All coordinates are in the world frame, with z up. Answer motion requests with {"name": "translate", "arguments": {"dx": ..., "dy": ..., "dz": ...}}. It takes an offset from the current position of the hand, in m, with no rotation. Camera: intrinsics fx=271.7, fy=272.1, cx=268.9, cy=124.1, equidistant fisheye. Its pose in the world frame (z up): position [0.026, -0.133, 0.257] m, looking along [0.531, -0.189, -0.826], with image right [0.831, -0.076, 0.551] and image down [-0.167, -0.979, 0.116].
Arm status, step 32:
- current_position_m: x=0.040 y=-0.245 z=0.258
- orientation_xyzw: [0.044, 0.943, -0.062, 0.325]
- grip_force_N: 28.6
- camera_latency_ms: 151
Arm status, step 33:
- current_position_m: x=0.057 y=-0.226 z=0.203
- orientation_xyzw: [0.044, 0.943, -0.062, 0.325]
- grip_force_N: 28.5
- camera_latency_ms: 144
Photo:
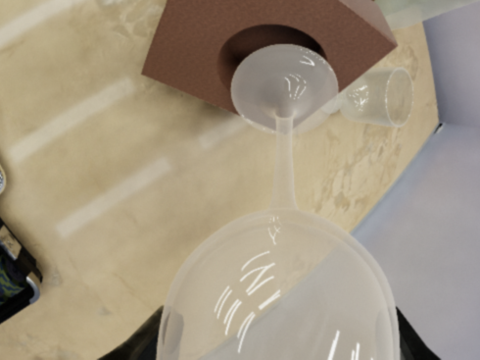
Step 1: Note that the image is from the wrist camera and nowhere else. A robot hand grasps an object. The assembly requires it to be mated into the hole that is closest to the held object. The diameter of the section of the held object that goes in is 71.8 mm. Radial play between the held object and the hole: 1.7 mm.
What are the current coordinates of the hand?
x=0.057 y=-0.226 z=0.203
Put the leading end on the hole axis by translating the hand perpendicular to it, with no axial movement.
{"name": "translate", "arguments": {"dx": -0.010, "dy": 0.008, "dz": 0.001}}
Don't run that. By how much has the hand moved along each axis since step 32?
x=0.017 y=0.019 z=-0.055
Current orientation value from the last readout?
[0.044, 0.943, -0.062, 0.325]
